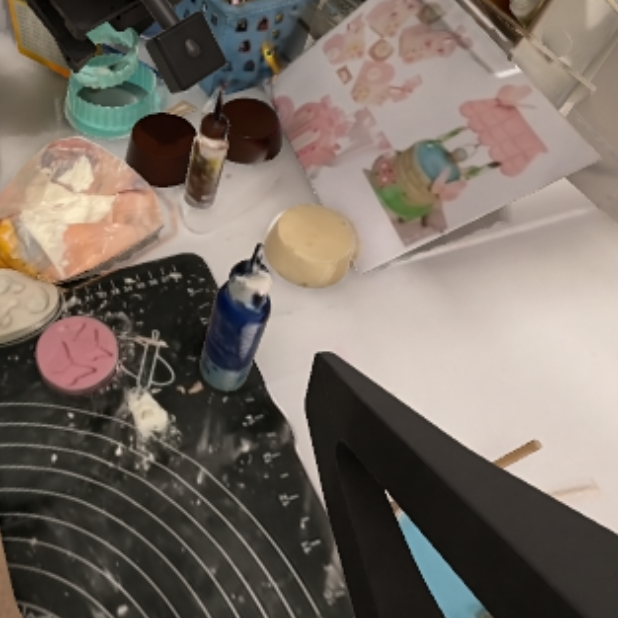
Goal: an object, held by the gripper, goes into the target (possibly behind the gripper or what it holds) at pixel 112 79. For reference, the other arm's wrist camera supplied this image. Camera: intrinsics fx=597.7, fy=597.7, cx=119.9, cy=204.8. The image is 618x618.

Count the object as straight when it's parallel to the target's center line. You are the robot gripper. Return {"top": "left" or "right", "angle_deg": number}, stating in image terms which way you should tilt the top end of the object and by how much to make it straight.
{"top": "right", "angle_deg": 9.0}

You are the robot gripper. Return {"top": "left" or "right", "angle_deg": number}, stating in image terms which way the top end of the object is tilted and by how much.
{"top": "left", "angle_deg": 9.0}

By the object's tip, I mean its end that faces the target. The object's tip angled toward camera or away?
away

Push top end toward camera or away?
away

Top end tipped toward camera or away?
toward

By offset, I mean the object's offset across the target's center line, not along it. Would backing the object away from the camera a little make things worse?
Yes

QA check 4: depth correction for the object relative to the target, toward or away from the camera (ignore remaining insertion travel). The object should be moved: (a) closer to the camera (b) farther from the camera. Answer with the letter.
a

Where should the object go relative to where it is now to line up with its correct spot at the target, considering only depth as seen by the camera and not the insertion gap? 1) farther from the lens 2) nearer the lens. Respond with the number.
2

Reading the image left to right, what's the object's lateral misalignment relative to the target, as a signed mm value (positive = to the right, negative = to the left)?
-7.2 mm

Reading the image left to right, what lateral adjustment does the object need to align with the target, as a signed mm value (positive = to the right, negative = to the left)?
+7.2 mm

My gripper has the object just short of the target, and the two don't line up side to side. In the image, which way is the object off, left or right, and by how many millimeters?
Left, 7.2 mm
